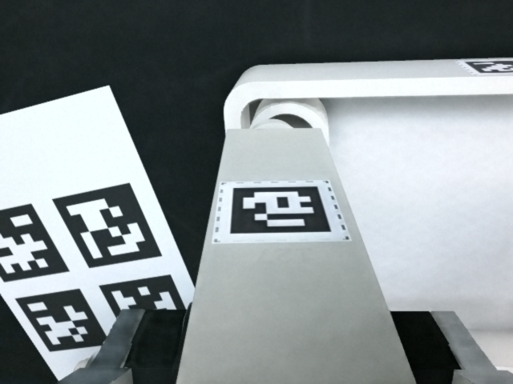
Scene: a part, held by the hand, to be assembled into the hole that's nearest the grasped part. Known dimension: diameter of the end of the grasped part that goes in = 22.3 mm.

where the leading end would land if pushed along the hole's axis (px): (273, 137)
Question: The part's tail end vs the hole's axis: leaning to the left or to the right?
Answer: right
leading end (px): (271, 143)
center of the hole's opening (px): (286, 143)
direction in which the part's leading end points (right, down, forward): [0.01, -0.46, 0.89]
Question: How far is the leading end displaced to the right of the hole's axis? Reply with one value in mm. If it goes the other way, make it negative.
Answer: -5.7
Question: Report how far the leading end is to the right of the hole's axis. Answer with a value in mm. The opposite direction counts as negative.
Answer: -5.7
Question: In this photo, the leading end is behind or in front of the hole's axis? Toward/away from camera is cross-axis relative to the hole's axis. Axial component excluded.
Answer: in front
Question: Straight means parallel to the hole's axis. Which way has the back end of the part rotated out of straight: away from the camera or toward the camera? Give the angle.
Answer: Toward the camera, 2°
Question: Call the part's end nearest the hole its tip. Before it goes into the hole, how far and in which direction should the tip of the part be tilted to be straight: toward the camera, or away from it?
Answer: 2° toward the camera
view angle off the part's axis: 21°
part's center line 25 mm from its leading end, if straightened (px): (265, 170)
